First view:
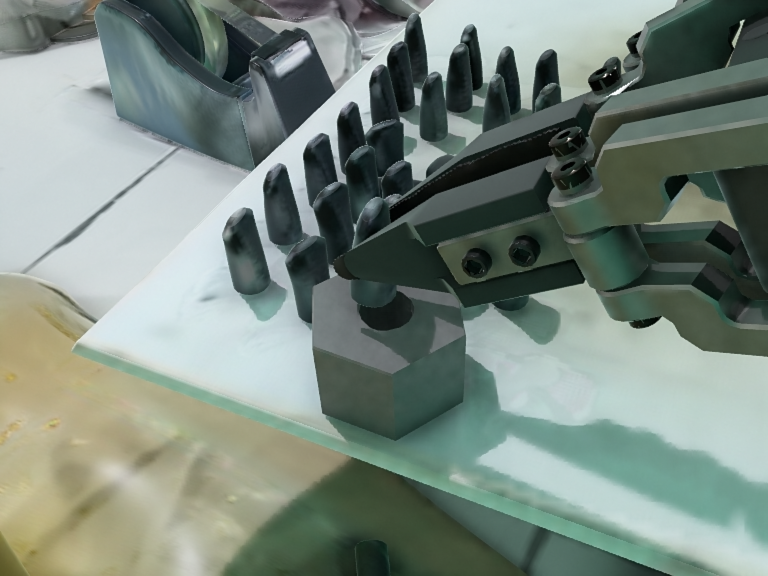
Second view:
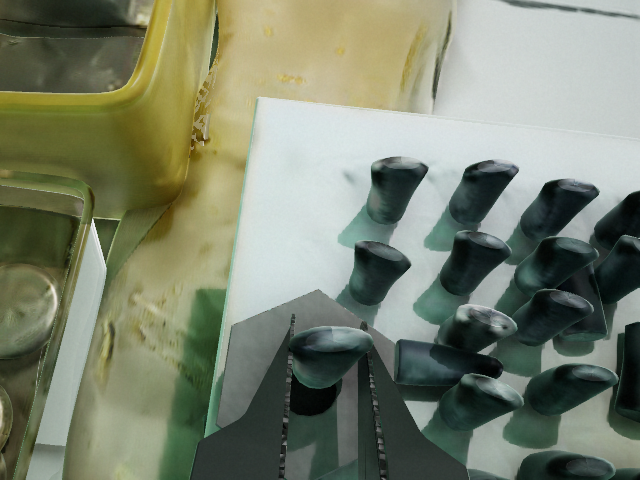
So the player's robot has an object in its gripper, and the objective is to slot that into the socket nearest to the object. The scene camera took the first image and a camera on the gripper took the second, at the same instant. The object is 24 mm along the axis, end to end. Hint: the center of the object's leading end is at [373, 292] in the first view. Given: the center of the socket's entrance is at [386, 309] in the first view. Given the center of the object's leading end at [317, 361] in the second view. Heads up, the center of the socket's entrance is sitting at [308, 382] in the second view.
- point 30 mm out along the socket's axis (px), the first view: [380, 209]
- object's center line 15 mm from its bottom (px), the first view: [373, 243]
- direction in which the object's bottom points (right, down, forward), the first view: [-0.01, 0.75, 0.66]
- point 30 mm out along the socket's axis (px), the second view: [315, 357]
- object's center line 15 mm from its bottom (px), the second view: [326, 350]
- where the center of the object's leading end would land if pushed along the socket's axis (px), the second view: [317, 363]
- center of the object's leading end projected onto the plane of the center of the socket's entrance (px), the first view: [373, 301]

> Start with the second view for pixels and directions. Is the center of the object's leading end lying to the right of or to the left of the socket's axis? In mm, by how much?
1.8 mm right

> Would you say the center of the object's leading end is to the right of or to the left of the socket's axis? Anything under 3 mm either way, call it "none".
none

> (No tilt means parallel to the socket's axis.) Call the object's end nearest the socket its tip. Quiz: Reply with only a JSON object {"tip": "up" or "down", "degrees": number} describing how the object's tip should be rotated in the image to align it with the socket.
{"tip": "down", "degrees": 2}

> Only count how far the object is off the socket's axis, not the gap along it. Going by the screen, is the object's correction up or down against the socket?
The correction is down on the screen.

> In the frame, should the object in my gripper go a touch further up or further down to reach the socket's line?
down

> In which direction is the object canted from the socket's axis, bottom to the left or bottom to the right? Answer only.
left

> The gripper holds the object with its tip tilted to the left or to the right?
The tip is tilted to the left.
